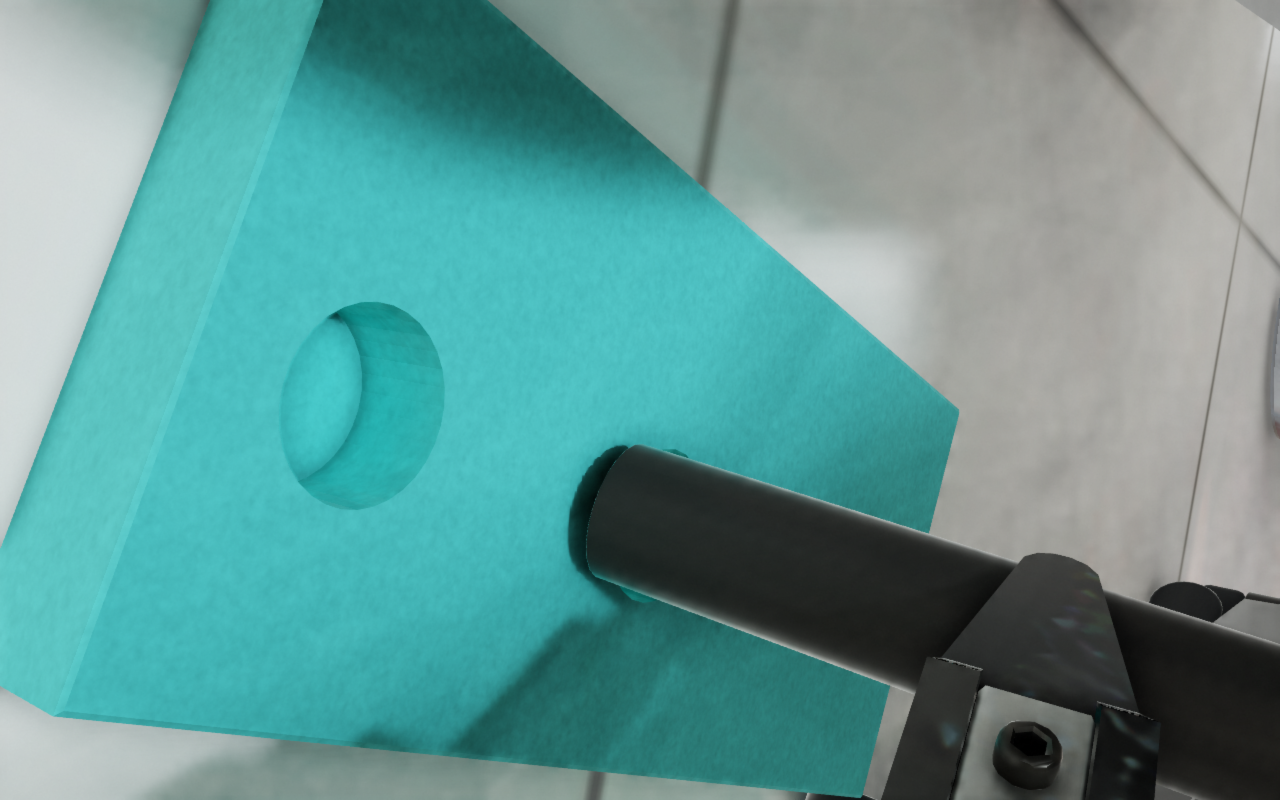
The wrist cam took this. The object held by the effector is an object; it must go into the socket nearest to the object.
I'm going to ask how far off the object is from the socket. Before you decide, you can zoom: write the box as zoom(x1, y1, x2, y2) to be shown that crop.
zoom(390, 190, 990, 790)
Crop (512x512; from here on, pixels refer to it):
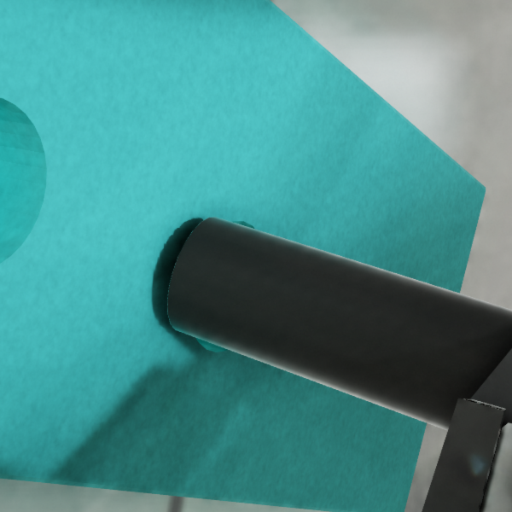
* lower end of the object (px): [196, 273]
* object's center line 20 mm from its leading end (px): [314, 313]
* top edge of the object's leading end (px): [215, 216]
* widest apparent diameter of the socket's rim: 134 px
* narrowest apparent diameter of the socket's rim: 76 px
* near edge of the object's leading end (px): [172, 269]
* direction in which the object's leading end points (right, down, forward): [-0.88, -0.26, 0.40]
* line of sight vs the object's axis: 67 degrees
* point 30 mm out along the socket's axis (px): [388, 325]
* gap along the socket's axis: 0.27 cm
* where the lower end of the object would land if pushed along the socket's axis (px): [183, 270]
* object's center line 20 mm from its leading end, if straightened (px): [304, 299]
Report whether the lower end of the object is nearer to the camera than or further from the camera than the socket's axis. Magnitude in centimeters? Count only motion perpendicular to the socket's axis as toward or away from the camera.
1.35 cm nearer
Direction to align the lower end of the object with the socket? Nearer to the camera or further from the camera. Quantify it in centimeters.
1.35 cm further
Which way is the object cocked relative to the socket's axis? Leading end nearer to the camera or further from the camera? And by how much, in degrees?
14 degrees nearer
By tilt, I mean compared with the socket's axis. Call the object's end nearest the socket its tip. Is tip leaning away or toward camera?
toward
